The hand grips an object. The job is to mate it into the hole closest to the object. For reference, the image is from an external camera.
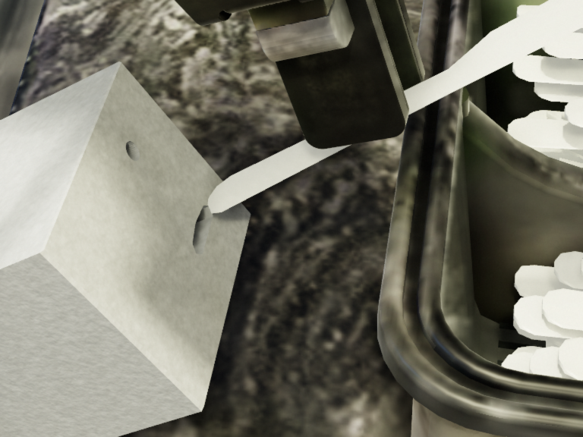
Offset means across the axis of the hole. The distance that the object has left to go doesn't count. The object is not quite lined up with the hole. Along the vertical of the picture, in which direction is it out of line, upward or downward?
Upward
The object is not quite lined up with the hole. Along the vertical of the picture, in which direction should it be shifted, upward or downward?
Downward
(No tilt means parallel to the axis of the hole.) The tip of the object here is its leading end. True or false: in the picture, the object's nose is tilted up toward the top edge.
False
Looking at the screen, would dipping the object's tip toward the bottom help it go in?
No
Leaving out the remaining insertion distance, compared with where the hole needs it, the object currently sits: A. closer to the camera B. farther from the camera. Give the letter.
B
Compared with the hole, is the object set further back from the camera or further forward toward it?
Further back
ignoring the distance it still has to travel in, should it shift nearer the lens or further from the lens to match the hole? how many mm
nearer the lens, 7.1 mm
